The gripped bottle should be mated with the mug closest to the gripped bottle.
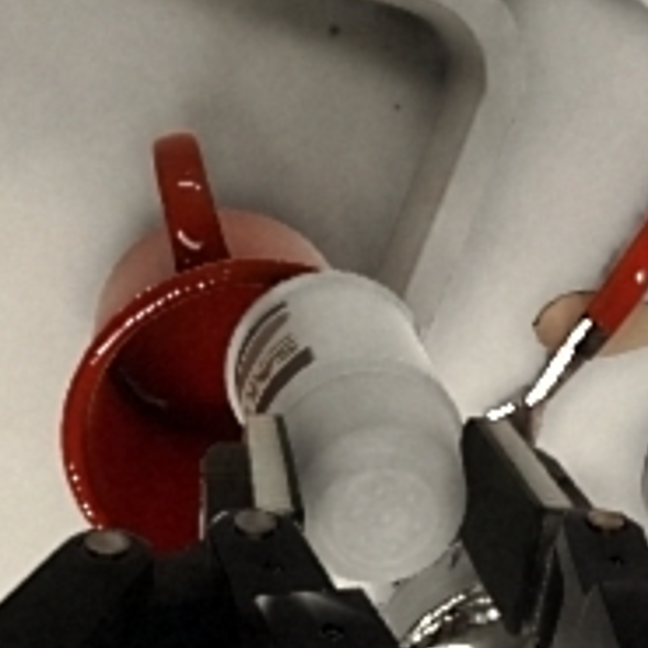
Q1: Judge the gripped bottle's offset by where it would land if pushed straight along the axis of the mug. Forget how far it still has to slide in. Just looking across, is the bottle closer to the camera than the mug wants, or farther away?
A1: closer
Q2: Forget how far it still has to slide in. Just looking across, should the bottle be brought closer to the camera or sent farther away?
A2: farther away
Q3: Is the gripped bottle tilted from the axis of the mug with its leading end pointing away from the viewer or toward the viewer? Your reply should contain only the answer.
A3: away
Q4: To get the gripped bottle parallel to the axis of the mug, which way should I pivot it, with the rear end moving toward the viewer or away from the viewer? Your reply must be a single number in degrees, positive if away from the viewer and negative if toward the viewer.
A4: 3
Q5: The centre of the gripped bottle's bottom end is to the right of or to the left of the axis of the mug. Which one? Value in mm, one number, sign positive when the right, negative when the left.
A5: 22.0
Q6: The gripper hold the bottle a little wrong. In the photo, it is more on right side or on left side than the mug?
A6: Right side
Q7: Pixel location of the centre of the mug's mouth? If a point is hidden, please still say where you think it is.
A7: (251, 445)
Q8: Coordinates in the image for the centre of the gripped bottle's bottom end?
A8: (326, 368)
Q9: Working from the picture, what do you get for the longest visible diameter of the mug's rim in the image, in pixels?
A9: 333
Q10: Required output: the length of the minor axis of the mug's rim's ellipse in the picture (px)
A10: 293
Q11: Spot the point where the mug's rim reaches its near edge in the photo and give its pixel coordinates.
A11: (200, 293)
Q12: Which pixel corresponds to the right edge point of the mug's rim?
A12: (412, 395)
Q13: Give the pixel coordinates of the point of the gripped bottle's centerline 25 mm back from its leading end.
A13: (343, 411)
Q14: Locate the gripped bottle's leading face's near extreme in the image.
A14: (299, 275)
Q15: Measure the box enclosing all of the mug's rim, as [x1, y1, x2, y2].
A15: [83, 285, 414, 581]
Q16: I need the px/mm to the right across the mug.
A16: 4.1
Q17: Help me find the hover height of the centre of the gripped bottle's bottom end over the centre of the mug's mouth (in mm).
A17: 8.8
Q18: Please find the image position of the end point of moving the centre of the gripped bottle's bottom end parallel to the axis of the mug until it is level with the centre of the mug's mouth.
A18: (320, 354)
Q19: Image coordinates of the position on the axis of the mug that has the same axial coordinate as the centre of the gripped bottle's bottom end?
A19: (255, 462)
